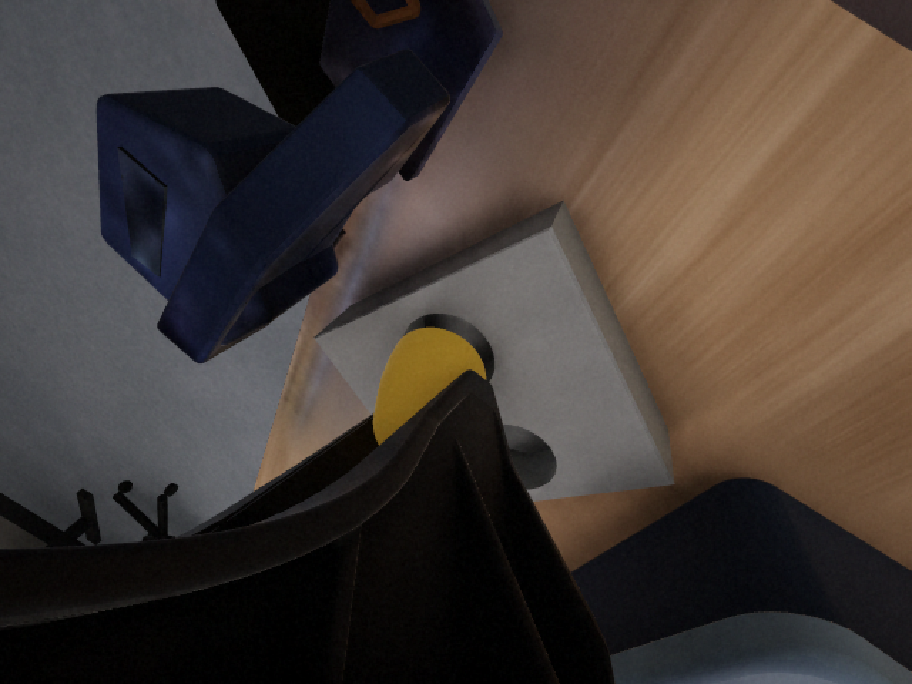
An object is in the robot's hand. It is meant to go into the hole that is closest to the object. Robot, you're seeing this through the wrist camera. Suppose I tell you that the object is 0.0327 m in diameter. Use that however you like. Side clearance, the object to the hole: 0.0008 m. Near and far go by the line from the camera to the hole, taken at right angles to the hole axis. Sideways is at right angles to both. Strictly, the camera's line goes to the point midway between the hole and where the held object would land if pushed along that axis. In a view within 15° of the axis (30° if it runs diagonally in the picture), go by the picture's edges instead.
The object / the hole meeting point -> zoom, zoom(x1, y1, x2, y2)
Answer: zoom(380, 280, 570, 470)
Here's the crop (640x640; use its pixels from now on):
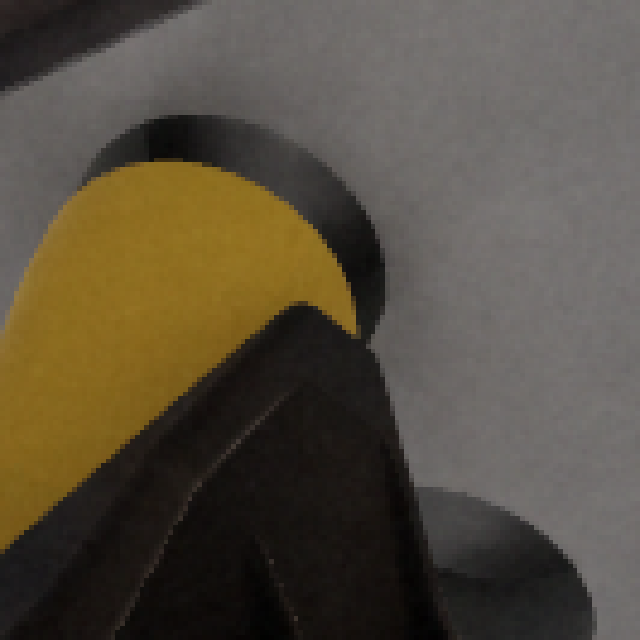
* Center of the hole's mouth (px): x=225, y=260
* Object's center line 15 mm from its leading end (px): x=142, y=392
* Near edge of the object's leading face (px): x=270, y=187
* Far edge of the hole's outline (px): x=162, y=362
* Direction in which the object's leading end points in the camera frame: [0.29, -0.45, 0.84]
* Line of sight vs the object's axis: 36.9°
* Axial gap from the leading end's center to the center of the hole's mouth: 9.2 mm
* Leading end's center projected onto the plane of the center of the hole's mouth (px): x=227, y=257
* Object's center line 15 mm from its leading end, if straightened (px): x=138, y=402
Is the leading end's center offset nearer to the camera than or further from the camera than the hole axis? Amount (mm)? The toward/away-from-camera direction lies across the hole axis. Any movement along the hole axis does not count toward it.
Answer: 0.5 mm nearer
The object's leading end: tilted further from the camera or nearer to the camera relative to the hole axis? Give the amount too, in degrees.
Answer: 4.7° further
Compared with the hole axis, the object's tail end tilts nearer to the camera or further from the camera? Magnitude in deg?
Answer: 4.7° nearer
